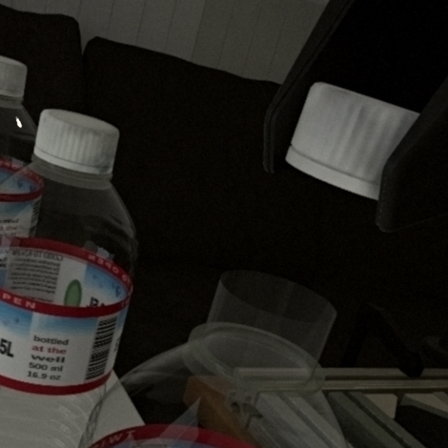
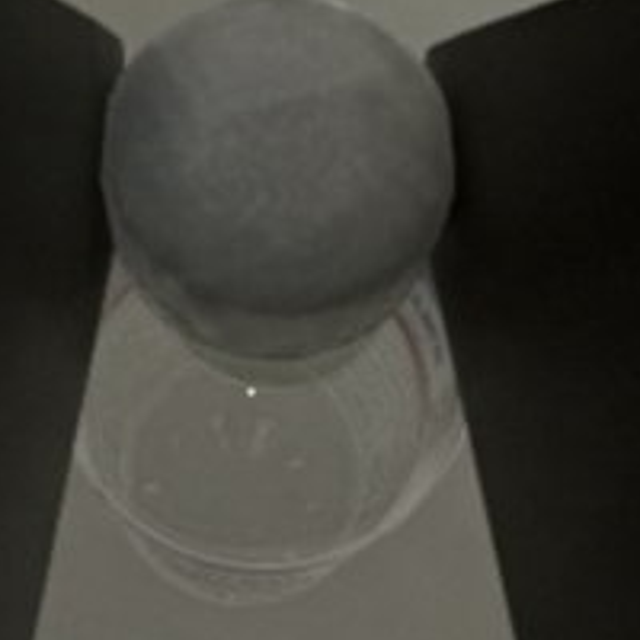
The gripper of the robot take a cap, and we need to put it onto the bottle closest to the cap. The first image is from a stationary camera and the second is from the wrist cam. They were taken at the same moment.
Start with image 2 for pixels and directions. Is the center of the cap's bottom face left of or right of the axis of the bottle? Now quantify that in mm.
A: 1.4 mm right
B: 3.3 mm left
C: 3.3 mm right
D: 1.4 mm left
D
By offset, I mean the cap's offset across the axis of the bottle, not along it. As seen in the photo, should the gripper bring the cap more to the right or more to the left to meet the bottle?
It should bring it more to the right.
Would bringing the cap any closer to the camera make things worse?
Yes
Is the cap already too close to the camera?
Yes
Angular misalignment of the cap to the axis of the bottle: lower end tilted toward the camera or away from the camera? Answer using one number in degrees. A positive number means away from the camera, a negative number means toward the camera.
0.9
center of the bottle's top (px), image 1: x=258, y=353
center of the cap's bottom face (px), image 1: x=356, y=181
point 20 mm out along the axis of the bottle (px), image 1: x=289, y=265
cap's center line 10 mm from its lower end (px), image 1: x=377, y=129
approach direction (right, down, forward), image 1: [-0.27, 0.86, 0.43]
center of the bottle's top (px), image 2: x=276, y=263
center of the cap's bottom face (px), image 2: x=271, y=206
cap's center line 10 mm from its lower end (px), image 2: x=275, y=163
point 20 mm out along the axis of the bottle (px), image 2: x=286, y=203
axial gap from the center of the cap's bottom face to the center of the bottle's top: 38.3 mm
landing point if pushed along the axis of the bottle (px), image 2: x=255, y=322
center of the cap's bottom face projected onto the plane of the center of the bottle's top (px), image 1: x=290, y=356
